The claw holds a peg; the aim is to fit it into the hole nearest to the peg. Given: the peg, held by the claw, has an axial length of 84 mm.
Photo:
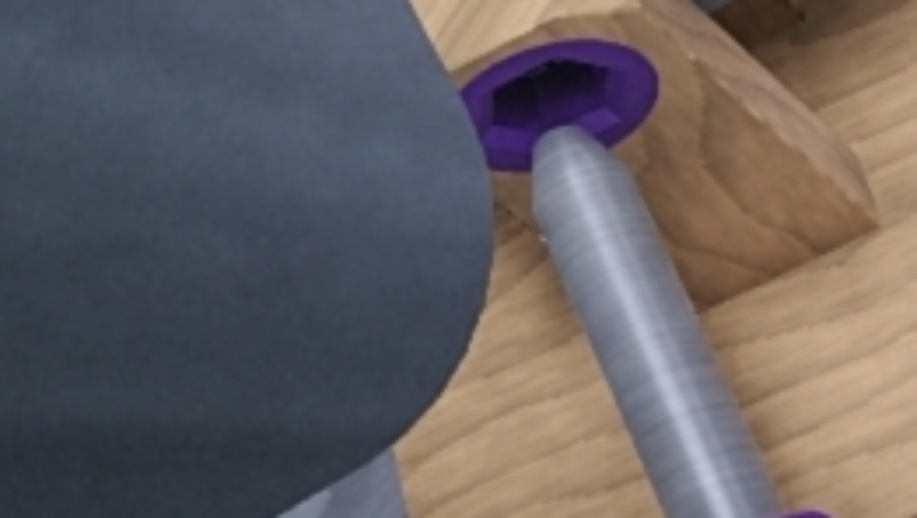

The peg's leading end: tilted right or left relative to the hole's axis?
left
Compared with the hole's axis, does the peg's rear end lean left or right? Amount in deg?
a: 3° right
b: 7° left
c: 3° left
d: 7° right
d
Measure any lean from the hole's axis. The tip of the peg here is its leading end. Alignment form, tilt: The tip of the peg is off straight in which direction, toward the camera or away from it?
The tip is off straight by 5° toward the camera.
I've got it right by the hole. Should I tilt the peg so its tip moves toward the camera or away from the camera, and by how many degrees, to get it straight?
Tip away from the camera, 5°
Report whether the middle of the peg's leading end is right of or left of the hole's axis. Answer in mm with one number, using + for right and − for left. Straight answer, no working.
-0.3
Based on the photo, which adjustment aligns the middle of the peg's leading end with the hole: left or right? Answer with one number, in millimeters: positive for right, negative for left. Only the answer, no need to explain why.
+0.3
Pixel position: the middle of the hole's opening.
[552, 105]
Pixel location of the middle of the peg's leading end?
[557, 138]
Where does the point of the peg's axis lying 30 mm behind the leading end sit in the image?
[710, 481]
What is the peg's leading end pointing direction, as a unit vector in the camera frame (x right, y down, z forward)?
[-0.38, -0.81, 0.46]
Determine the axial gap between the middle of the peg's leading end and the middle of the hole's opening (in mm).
3.0 mm
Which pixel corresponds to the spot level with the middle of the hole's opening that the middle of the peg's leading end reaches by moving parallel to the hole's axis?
[548, 107]
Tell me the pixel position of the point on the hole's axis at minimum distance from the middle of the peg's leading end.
[561, 136]
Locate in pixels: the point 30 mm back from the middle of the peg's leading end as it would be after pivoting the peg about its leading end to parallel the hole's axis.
[657, 484]
